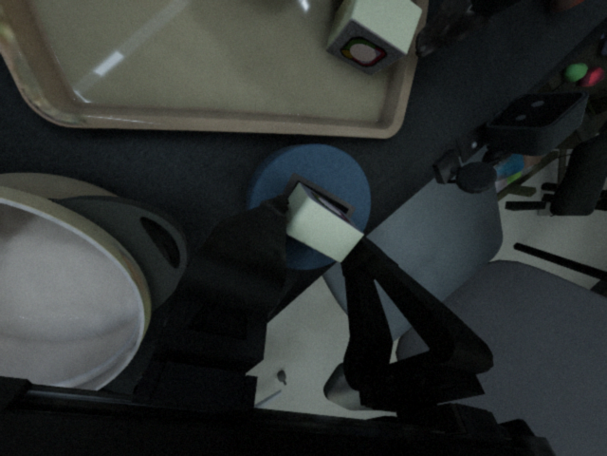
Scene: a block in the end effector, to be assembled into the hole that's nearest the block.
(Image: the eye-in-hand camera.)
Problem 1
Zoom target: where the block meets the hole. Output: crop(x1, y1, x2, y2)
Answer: crop(260, 100, 410, 250)
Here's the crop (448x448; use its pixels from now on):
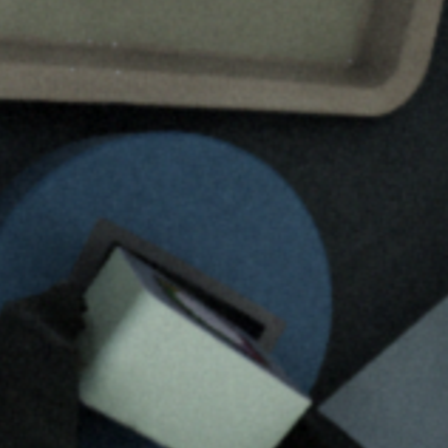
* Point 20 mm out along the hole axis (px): (201,366)
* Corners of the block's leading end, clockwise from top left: (117,244), (250,334), (193,408), (60,329)
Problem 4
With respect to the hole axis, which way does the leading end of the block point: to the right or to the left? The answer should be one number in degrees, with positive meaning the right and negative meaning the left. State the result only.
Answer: 9
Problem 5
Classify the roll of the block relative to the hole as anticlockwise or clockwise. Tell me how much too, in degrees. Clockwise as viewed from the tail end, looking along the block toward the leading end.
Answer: Clockwise, 5 degrees
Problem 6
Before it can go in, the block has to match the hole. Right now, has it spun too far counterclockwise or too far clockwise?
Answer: clockwise
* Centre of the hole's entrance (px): (165,338)
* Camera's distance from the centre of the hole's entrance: 14.4 cm
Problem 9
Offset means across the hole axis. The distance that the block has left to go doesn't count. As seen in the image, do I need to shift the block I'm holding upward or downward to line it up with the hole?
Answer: downward
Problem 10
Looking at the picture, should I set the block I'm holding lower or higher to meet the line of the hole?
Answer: lower
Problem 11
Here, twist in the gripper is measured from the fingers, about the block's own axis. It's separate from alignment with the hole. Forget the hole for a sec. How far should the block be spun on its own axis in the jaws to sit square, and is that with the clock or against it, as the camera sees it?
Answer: 7 degrees against the clock
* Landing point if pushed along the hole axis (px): (152,327)
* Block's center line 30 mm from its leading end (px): (190,388)
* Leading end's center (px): (157,331)
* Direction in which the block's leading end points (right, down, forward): [-0.15, -0.40, 0.90]
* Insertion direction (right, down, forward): [-0.30, -0.33, 0.89]
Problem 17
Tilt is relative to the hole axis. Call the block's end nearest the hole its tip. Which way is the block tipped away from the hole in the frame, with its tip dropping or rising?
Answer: rising
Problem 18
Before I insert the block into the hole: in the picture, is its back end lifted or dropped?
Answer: Dropped
